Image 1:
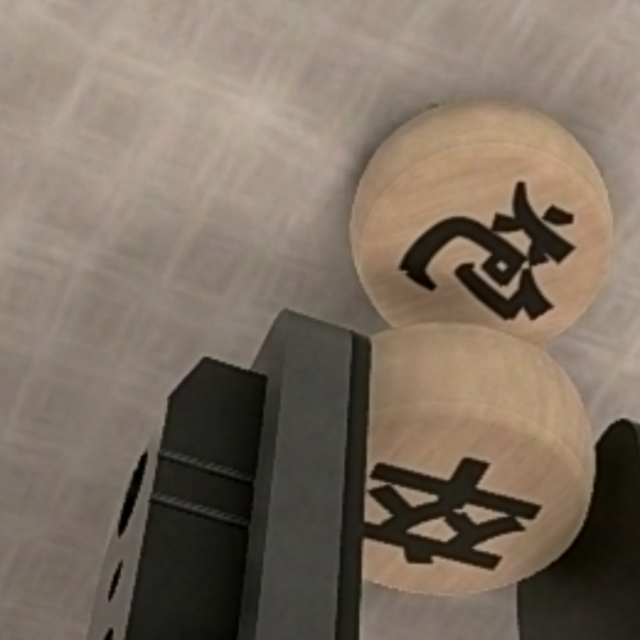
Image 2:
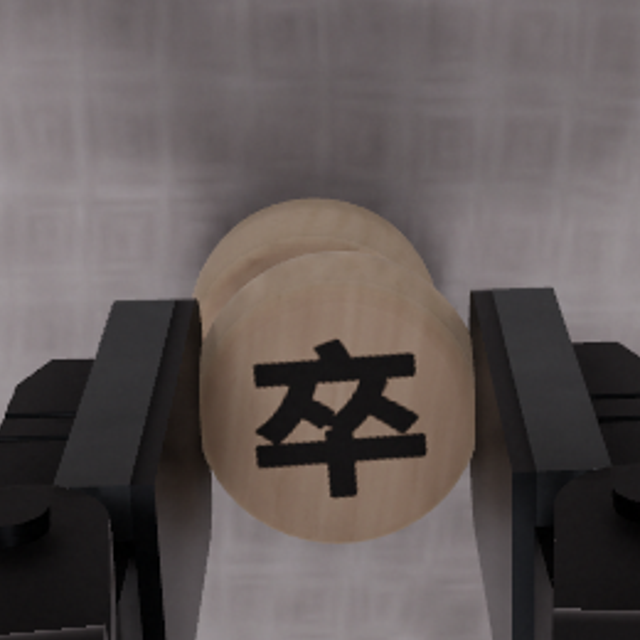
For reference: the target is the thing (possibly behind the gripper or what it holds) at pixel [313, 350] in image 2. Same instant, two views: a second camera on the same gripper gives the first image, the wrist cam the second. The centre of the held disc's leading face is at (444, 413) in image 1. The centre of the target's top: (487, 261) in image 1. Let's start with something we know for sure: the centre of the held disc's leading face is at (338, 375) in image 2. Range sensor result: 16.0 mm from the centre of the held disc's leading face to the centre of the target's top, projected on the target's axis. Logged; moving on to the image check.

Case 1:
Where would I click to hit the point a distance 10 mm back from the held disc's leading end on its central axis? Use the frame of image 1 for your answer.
(443, 504)

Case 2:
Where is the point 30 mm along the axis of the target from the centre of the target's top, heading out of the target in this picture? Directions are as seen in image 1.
(527, 474)

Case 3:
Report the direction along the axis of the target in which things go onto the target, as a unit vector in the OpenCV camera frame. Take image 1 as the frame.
[-0.08, -0.53, 0.84]

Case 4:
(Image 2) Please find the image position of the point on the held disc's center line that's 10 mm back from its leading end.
(338, 416)

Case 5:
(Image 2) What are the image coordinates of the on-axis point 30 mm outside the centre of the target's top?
(305, 529)

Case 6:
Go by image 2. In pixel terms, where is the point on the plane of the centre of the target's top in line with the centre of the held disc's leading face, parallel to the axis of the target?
(340, 290)

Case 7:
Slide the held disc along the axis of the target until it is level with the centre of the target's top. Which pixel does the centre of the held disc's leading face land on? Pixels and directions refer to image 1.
(431, 306)

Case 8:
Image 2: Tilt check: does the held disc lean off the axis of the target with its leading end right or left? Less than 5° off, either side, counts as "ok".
ok

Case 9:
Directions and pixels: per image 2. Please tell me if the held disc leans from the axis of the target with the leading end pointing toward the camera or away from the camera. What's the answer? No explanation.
Away

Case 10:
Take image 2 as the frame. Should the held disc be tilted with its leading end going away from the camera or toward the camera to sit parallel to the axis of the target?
Toward

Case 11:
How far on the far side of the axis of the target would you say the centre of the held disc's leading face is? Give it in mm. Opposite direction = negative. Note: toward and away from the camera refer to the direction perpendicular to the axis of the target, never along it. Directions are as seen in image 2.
-7

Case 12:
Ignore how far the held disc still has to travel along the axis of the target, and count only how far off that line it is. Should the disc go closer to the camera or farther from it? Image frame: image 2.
Farther
